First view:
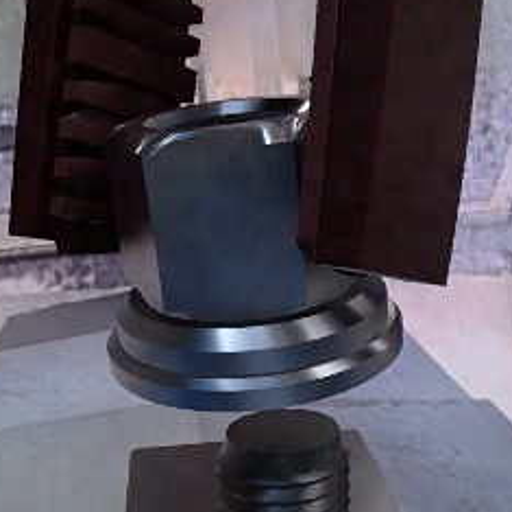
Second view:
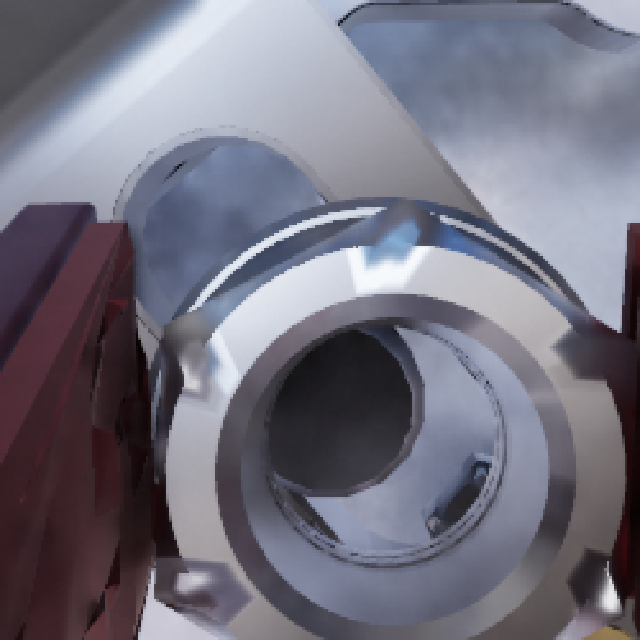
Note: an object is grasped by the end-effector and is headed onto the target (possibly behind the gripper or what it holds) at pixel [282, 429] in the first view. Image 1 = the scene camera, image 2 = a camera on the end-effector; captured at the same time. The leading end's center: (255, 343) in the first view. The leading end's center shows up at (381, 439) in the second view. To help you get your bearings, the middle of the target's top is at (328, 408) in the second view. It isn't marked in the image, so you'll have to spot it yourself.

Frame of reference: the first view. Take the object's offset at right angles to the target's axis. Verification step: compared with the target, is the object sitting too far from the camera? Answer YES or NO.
YES
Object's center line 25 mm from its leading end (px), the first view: (229, 111)
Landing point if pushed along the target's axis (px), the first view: (260, 421)
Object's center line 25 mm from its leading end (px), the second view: (395, 474)
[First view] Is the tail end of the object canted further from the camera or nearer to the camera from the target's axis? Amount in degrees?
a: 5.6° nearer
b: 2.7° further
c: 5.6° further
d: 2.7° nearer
a
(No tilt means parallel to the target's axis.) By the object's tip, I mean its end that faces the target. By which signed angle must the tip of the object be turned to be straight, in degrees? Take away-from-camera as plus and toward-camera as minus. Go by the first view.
-5.6°
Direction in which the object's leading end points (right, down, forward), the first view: [0.16, 0.92, 0.36]
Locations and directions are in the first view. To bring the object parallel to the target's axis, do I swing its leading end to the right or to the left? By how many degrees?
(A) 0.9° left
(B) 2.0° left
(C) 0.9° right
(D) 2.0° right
B
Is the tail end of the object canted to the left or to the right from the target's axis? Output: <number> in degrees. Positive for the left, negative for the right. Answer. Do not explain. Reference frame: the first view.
2.0
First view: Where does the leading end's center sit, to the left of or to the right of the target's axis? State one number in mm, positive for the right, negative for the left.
-2.5
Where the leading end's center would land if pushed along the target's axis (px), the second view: (374, 418)
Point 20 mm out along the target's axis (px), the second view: (332, 457)
